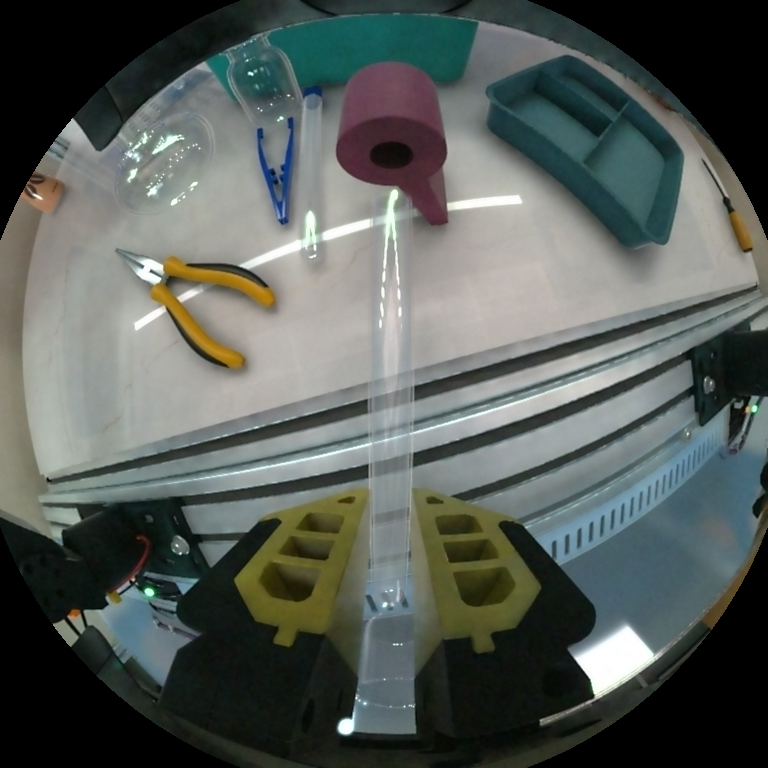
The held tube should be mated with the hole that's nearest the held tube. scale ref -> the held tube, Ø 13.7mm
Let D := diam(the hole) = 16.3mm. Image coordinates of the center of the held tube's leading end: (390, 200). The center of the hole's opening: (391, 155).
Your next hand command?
It's lined up and straight, so push it straight in.
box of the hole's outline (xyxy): [369, 141, 413, 169]
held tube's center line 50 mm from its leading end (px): (391, 345)
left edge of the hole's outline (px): (369, 156)
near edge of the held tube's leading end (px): (390, 188)
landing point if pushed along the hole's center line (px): (390, 154)
